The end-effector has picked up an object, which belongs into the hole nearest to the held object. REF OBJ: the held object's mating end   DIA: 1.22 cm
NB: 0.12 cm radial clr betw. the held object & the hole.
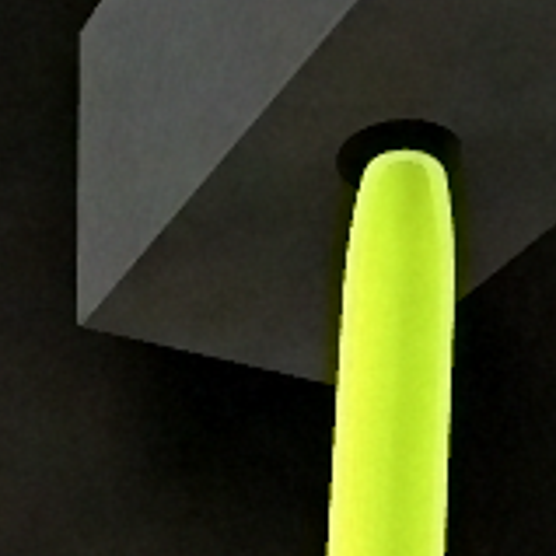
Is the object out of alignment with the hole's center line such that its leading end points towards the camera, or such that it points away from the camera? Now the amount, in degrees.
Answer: 1° towards
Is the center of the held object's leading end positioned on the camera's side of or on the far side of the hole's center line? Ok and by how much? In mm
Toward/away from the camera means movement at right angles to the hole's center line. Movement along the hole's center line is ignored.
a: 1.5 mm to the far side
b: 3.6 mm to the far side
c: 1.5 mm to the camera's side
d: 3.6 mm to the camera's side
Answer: d
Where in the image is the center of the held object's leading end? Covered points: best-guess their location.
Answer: (404, 168)
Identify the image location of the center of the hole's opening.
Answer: (399, 158)
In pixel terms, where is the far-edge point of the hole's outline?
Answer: (401, 195)
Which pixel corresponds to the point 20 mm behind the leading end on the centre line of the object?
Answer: (396, 333)
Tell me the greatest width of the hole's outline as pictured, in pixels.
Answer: 129
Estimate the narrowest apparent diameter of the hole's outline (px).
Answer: 75
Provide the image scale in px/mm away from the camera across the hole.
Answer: 5.2
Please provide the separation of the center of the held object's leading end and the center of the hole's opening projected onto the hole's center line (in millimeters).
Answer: 3.7
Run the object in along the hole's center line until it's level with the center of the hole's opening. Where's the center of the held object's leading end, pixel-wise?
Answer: (403, 139)
